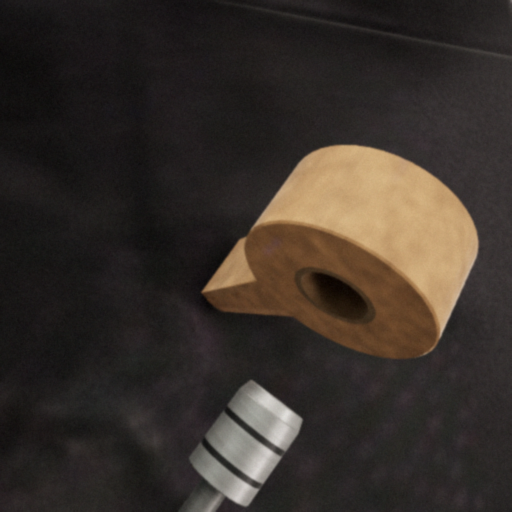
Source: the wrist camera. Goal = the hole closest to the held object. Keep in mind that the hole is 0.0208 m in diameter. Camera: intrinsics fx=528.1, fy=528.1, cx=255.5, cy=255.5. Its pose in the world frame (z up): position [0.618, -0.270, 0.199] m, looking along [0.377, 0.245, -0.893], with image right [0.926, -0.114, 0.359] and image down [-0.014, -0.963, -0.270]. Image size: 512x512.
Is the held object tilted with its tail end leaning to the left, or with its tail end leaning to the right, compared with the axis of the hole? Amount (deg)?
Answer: 5° left
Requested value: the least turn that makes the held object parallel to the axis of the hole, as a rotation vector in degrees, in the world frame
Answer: [-12, 10, 1]
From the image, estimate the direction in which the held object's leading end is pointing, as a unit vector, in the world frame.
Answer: [0.63, 0.73, 0.26]
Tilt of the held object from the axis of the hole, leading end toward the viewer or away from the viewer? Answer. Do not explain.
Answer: Toward
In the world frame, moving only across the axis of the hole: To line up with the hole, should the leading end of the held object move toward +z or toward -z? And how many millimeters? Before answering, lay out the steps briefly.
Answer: Move to the right ≈ -0.6 mm, along [0.72, -0.62, 0.32]
Move away from the viewer ≈ 2.1 mm, along [0.24, -0.21, -0.95]
z: -0.6 × 0.32 + 2.1 × -0.95 = -2.2 mm
=> 2.2 mm -z
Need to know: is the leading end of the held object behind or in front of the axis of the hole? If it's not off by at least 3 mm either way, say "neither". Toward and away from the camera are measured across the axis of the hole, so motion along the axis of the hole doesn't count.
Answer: neither
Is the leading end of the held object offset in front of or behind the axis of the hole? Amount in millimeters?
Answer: 2.1 mm in front
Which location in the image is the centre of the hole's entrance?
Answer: (333, 296)
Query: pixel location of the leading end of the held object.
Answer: (276, 399)
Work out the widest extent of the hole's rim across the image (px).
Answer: 75
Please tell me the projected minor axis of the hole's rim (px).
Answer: 33
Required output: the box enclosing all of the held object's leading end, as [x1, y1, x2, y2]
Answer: [249, 378, 304, 420]
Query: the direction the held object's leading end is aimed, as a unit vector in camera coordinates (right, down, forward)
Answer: [0.60, -0.78, 0.18]
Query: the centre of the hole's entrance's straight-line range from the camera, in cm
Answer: 15.0 cm
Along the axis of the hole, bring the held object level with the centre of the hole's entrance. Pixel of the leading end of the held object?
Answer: (337, 294)
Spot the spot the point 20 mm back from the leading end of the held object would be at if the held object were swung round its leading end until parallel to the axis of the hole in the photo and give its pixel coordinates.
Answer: (234, 472)
